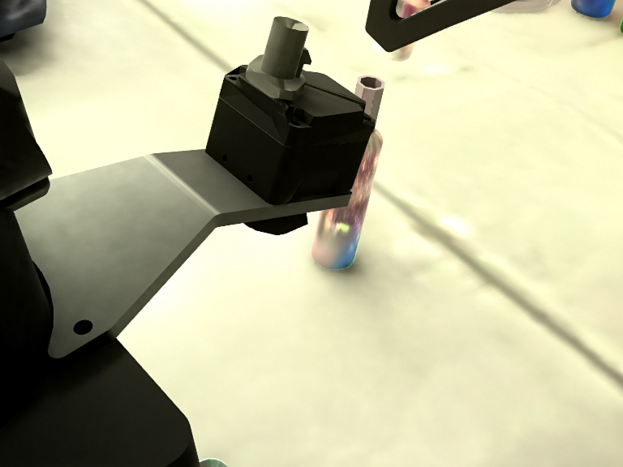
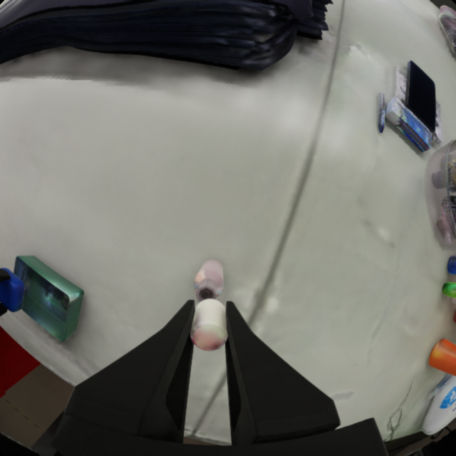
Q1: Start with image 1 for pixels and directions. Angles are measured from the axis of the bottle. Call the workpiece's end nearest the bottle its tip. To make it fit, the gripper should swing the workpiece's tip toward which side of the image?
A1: Right
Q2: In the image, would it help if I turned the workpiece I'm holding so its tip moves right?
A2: Yes
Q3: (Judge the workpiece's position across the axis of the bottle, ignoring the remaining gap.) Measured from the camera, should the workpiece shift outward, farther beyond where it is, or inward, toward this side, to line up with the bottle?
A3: Inward
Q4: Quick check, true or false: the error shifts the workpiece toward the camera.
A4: False
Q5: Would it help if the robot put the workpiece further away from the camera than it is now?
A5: No
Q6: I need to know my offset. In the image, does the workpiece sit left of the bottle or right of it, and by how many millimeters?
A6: Right of it, 6 mm
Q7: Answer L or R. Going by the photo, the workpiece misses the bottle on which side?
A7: R
